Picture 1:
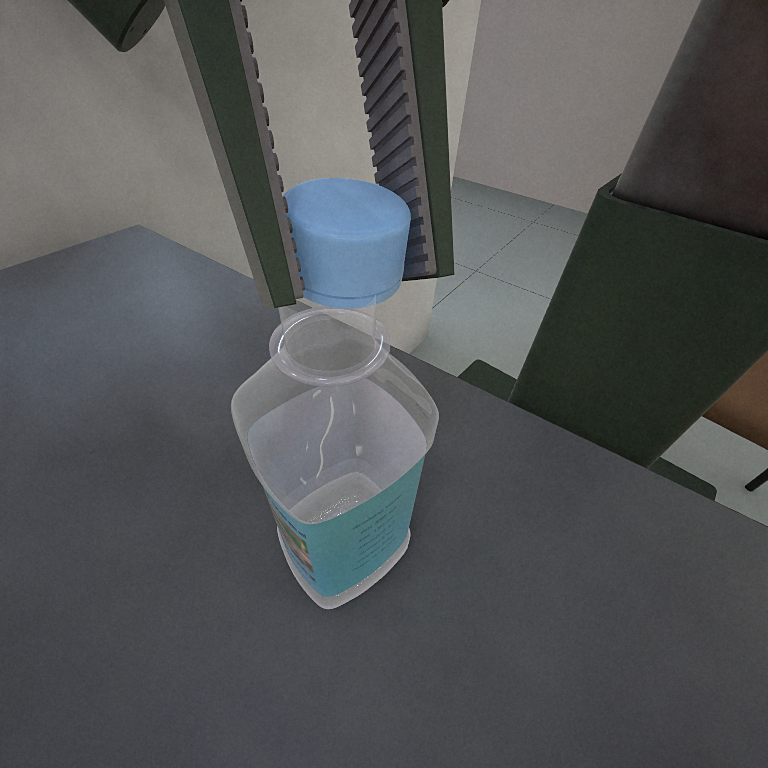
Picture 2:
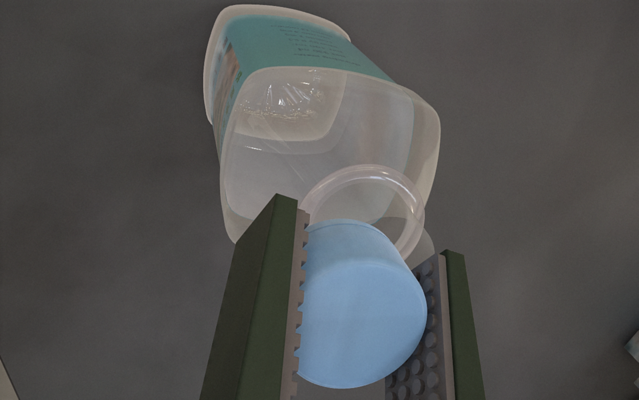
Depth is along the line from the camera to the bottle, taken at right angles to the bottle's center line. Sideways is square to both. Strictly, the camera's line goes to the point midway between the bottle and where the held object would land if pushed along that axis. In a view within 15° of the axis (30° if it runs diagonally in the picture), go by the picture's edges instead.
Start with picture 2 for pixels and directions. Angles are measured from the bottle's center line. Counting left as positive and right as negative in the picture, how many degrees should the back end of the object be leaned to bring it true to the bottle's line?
2°
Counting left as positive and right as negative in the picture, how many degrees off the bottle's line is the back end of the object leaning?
-2°
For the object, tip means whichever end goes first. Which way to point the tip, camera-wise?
Toward the camera.
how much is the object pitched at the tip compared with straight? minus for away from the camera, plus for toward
-4°
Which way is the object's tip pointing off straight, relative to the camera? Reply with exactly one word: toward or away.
away
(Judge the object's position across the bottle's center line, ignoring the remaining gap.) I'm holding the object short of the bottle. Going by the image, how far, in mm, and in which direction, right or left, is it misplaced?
11 mm, left
